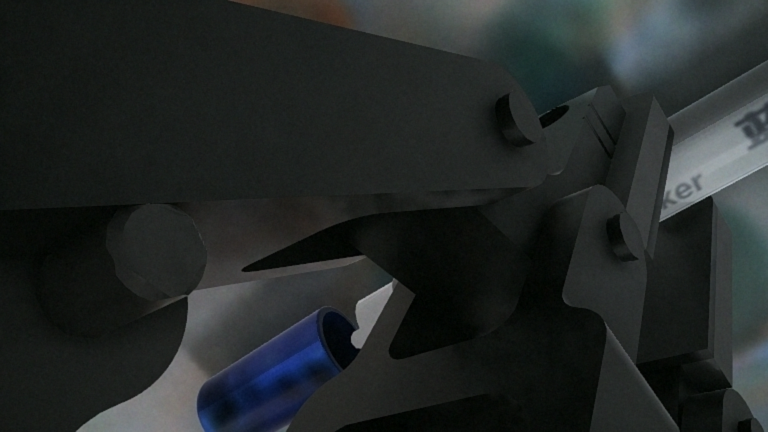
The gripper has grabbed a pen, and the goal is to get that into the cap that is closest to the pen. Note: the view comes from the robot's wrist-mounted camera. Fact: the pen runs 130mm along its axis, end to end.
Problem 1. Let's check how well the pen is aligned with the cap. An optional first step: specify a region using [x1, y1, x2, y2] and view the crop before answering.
[270, 290, 400, 420]
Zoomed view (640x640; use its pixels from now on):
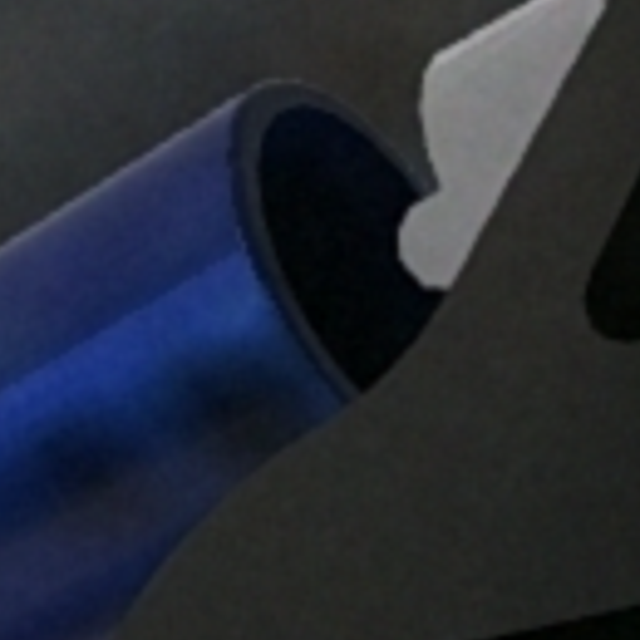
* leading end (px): (408, 262)
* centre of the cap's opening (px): (374, 268)
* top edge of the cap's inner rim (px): (285, 107)
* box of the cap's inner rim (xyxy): [258, 104, 484, 436]
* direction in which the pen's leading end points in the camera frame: [-0.81, 0.50, 0.31]
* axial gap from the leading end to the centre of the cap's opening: 1 mm
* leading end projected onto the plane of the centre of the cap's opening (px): (386, 275)
